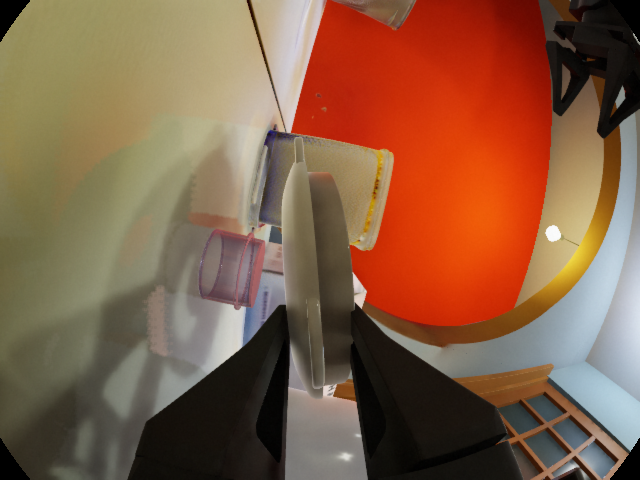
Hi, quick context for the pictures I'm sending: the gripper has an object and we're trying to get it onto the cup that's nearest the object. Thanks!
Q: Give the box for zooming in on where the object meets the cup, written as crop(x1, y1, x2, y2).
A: crop(120, 150, 410, 440)
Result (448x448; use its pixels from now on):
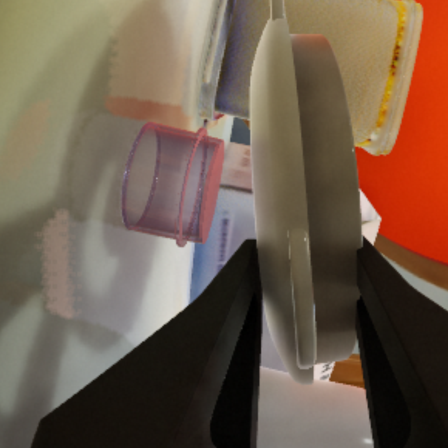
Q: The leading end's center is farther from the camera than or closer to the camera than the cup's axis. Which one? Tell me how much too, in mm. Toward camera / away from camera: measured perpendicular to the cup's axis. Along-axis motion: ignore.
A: Can't tell exactly from this view: probably between 8.0 mm closer and 17.0 mm farther. A closer look or another angle would help.
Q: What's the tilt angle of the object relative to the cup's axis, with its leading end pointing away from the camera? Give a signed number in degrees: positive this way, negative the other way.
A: 3
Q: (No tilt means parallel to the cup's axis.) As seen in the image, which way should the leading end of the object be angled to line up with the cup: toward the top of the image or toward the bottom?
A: top
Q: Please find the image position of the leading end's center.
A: [260, 202]
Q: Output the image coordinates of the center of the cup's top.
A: [213, 192]
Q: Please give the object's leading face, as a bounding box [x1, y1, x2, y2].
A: [248, 59, 271, 344]
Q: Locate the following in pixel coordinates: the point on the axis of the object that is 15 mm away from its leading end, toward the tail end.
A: [298, 199]
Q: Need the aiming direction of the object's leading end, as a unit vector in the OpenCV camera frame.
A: [-0.99, 0.06, -0.09]
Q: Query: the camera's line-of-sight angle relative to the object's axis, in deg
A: 88
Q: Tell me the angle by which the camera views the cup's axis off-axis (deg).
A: 84
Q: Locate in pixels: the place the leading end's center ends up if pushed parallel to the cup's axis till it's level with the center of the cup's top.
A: [214, 193]
